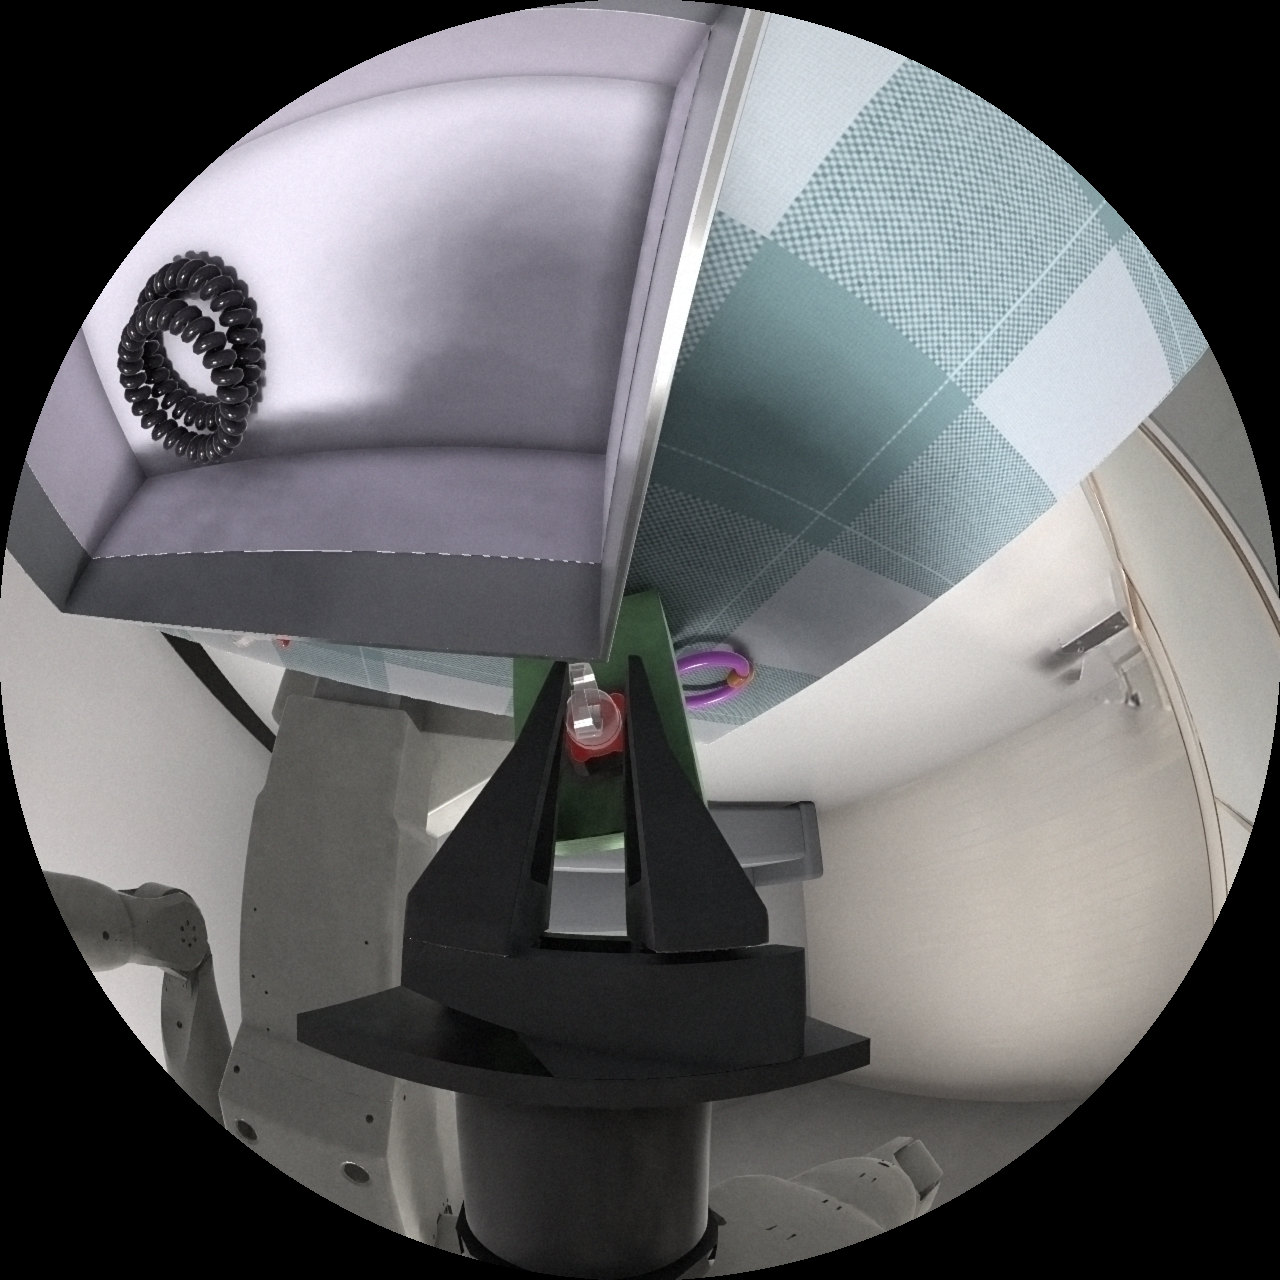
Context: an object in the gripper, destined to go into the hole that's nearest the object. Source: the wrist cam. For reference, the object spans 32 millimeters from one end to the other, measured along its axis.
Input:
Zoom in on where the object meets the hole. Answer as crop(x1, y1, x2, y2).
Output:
crop(480, 650, 660, 830)
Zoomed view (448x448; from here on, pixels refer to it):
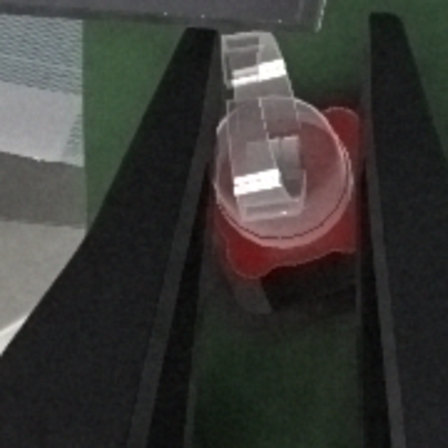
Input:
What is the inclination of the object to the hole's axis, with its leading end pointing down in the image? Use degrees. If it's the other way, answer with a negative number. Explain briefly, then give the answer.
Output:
Leading end at (290, 190)
30 mm back along its center line: (246, 96)
If it were straight, that would be at (204, 87)
The difference has a component of 10.6 px down in the image
At about 8.92 px/mm, that's 10.6 / 8.92 = 1.2 mm
Its tail end leans asin(1.2 / 30) = 2° that way, so its leading end points up in the image
So: -2
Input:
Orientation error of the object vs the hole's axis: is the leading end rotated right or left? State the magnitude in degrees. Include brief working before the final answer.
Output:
Leading end at (290, 190)
30 mm back along its center line: (246, 96)
If it were straight, that would be at (204, 87)
The difference has a component of 42.3 px right
At about 9.28 px/mm, that's 42.3 / 9.28 = 4.6 mm
Its tail end leans asin(4.6 / 30) = 9° that way, so its leading end points left
So: Left, 9 degrees
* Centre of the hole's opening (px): (302, 203)
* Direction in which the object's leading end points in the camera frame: [0.06, 0.49, 0.87]
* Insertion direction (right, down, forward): [0.21, 0.52, 0.83]
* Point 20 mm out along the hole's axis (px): (252, 143)
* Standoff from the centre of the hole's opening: 4.2 mm
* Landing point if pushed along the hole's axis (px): (299, 202)
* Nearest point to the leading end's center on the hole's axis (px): (293, 192)
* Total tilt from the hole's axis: 9 degrees
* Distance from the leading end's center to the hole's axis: 0.5 mm
